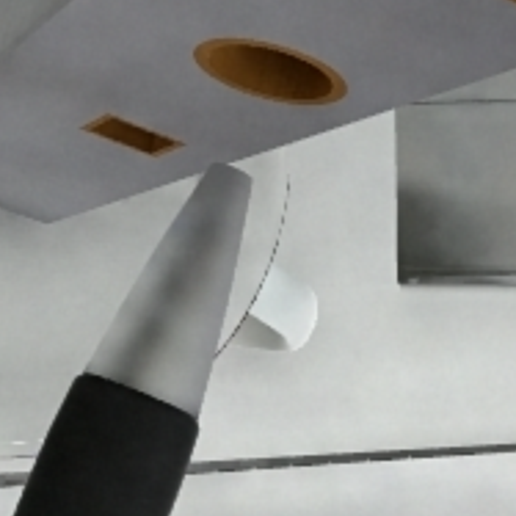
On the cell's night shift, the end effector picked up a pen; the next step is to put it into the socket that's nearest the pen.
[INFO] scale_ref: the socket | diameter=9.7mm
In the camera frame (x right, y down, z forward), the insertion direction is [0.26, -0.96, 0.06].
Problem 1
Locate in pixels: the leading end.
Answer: (232, 172)

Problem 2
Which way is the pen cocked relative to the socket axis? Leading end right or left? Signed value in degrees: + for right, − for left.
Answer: 7

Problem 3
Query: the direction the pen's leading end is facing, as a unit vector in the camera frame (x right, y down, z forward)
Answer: [0.38, -0.92, 0.06]

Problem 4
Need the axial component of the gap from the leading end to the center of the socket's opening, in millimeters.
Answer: 8.0 mm

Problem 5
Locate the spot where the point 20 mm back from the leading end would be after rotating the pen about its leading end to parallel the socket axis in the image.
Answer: (162, 429)

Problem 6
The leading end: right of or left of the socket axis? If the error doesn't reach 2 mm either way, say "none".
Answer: none

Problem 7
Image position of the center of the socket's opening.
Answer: (269, 73)

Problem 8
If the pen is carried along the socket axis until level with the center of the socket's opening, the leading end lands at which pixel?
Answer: (259, 72)

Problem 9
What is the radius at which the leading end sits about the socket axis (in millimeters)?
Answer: 0.9 mm
